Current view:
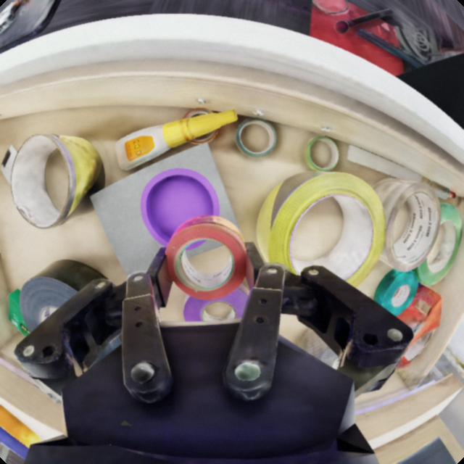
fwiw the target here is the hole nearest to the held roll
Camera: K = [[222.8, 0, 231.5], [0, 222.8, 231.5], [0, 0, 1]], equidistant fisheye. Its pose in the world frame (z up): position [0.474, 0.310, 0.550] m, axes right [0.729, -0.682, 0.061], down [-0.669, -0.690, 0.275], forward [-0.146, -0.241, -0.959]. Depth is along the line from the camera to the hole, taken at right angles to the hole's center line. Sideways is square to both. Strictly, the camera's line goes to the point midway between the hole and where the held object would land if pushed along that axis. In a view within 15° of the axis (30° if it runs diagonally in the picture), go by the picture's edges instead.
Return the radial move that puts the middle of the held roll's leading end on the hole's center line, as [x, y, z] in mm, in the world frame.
[-2.1, 32.7, 0.0]

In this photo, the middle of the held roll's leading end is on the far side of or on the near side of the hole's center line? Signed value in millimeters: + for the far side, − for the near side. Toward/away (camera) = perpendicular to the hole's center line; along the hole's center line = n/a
+10.4

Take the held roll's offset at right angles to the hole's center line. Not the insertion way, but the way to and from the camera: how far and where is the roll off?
10.4 mm too far from the camera

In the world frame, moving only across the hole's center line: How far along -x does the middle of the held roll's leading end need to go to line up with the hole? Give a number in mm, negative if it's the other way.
+2.1

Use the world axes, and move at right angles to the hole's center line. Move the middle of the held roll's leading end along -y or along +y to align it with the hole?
+y

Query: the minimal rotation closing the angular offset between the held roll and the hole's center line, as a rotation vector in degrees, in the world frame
[-4, 2, 0]

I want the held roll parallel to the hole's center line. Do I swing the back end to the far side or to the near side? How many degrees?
Near side, 3 degrees
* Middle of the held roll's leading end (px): (207, 252)
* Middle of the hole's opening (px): (178, 210)
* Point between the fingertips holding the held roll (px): (208, 256)
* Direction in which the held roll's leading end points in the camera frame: [-0.08, -0.34, 0.94]
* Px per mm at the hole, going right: 1.3
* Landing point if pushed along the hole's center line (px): (209, 237)
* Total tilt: 4 degrees
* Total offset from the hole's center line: 32.7 mm
